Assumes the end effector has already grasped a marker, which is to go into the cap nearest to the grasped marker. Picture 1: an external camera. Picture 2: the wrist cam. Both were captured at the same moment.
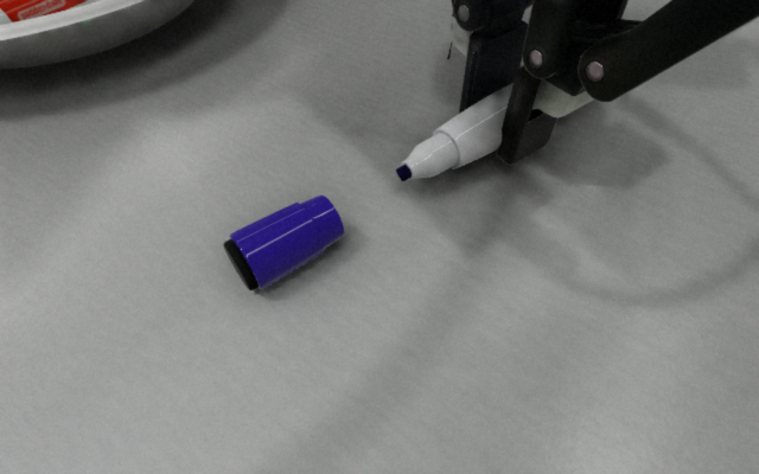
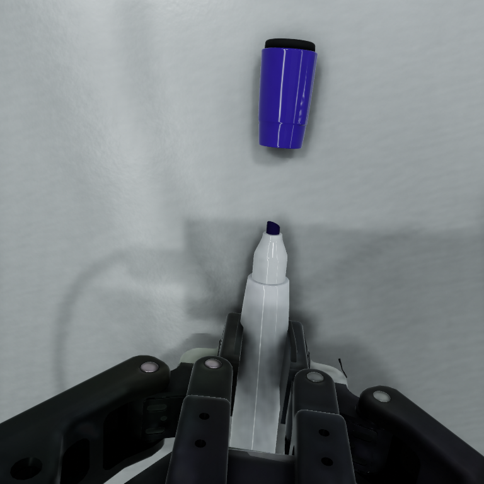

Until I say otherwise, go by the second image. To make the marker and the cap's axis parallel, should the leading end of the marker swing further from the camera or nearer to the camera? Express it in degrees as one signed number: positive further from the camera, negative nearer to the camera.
-1
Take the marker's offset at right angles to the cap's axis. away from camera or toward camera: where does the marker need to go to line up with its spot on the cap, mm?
away from camera, 1.9 mm
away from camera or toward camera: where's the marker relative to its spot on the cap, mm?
toward camera, 1.9 mm
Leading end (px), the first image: [397, 176]
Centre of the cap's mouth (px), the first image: [331, 215]
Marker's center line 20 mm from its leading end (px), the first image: [443, 150]
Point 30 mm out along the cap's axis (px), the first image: [407, 174]
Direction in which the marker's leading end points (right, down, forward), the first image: [-0.80, 0.49, -0.34]
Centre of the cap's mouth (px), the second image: [280, 146]
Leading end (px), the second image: [272, 220]
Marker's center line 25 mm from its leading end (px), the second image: [266, 287]
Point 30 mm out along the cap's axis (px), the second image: [271, 231]
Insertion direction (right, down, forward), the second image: [0.08, -0.95, -0.29]
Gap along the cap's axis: 25.6 mm
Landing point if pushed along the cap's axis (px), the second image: [279, 146]
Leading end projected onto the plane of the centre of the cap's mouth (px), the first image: [331, 212]
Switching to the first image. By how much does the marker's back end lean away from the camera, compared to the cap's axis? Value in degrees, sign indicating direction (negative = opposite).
-1
